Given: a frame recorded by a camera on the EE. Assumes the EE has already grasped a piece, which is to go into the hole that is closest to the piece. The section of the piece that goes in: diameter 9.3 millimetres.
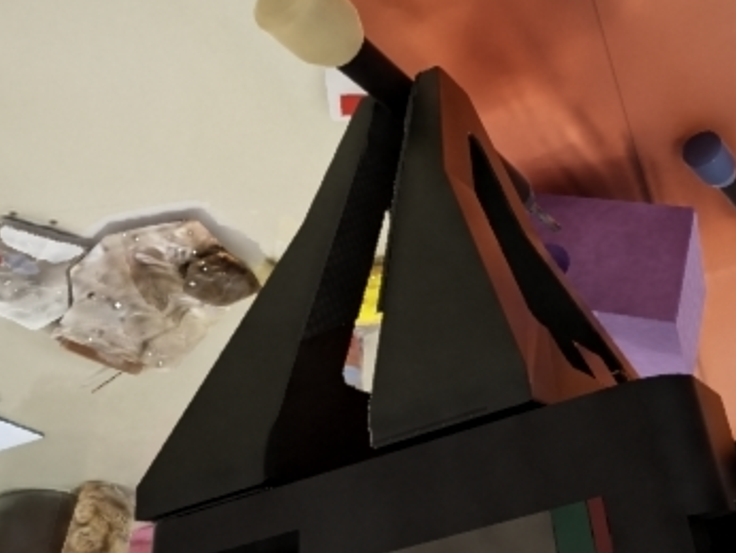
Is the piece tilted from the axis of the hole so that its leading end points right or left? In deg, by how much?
14° right

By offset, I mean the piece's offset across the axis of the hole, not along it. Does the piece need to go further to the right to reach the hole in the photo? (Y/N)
N

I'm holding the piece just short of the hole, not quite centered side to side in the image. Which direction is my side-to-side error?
Rightward.
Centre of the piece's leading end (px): (560, 231)
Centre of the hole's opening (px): (547, 263)
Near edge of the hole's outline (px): (554, 282)
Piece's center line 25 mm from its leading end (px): (520, 197)
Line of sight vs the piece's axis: 31°
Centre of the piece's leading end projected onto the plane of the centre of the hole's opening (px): (570, 257)
